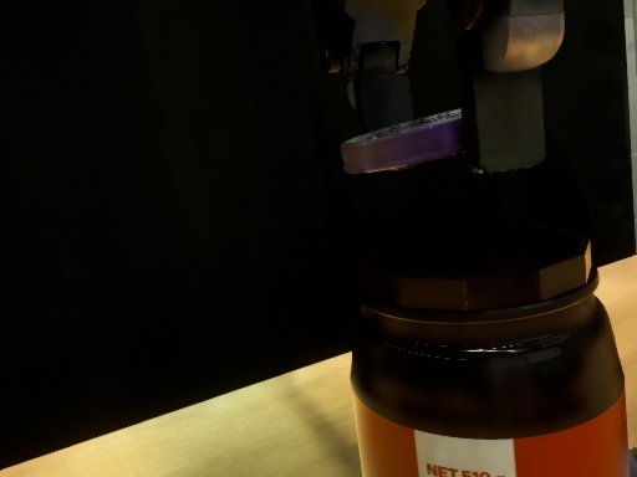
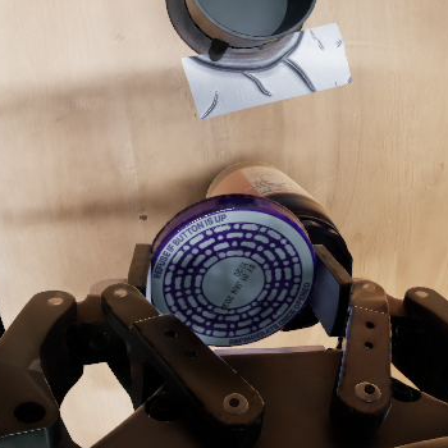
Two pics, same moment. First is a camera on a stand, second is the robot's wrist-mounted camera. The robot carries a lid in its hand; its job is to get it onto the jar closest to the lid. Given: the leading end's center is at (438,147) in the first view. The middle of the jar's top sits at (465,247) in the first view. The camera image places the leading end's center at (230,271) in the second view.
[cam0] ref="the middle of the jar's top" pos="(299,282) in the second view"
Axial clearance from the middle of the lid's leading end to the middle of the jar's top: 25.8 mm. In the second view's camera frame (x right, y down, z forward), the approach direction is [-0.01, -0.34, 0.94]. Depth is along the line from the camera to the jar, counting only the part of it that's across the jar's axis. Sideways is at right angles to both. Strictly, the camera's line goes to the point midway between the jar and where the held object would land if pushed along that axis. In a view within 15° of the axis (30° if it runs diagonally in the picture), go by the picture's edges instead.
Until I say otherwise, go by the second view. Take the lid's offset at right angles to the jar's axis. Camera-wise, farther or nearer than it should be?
Nearer
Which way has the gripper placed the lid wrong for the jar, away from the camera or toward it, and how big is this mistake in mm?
Toward the camera, 36 mm.
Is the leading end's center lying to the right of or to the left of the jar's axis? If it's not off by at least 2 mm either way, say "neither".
Left
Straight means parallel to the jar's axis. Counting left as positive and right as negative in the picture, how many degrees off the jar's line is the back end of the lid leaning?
3°
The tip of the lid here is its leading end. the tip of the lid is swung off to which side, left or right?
right
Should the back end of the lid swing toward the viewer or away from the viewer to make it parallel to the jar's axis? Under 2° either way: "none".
Toward
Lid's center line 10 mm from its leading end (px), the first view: (432,118)
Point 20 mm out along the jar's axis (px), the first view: (458,173)
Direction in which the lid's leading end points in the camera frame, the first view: [0.26, 0.94, 0.21]
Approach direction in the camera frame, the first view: [0.14, 0.97, 0.18]
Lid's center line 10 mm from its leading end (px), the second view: (234,286)
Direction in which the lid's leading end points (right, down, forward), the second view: [0.00, -0.45, 0.89]
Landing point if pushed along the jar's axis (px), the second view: (222,245)
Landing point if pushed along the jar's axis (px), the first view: (445,220)
